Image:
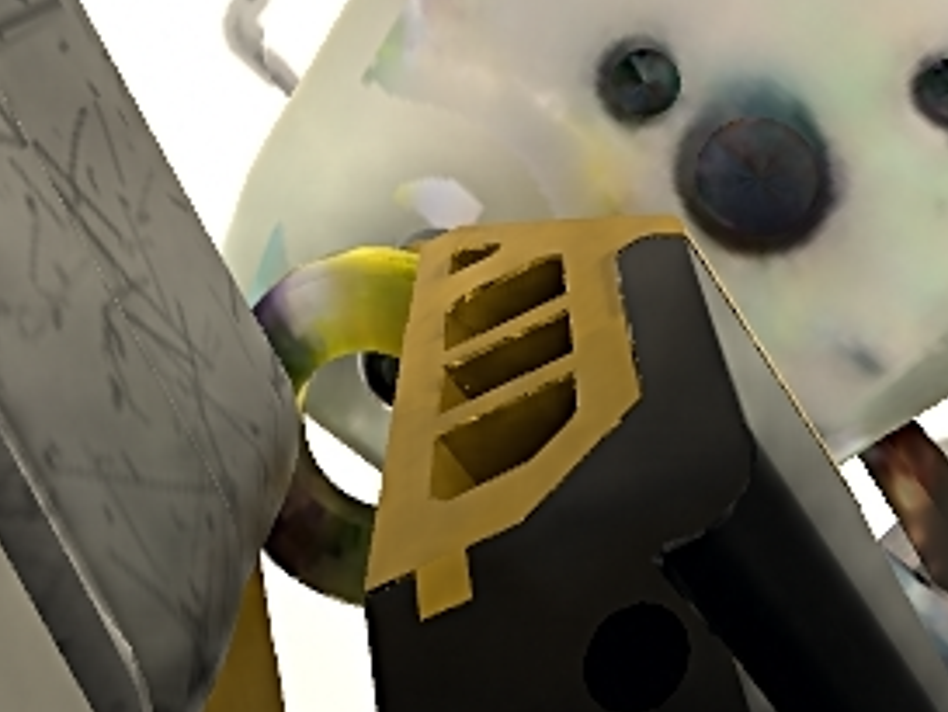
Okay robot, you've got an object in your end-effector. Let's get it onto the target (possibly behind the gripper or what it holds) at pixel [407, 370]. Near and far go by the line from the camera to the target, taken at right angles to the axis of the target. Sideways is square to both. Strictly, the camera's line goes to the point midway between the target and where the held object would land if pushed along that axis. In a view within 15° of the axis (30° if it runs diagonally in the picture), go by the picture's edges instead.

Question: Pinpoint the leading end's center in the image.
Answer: (380, 419)

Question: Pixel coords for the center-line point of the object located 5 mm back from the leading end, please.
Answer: (371, 438)

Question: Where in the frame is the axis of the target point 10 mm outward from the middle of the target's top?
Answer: (390, 403)

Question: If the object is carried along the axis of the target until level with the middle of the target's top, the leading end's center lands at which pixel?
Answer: (395, 389)

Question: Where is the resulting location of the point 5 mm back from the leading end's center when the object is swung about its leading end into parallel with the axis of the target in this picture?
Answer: (371, 438)

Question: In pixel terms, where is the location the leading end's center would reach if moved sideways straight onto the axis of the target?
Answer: (392, 400)

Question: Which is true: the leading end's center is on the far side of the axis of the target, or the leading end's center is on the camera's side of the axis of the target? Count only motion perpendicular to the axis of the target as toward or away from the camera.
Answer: far side

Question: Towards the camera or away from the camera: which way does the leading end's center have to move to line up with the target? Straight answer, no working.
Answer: towards

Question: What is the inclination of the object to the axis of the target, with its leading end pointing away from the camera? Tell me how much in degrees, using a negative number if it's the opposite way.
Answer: 0
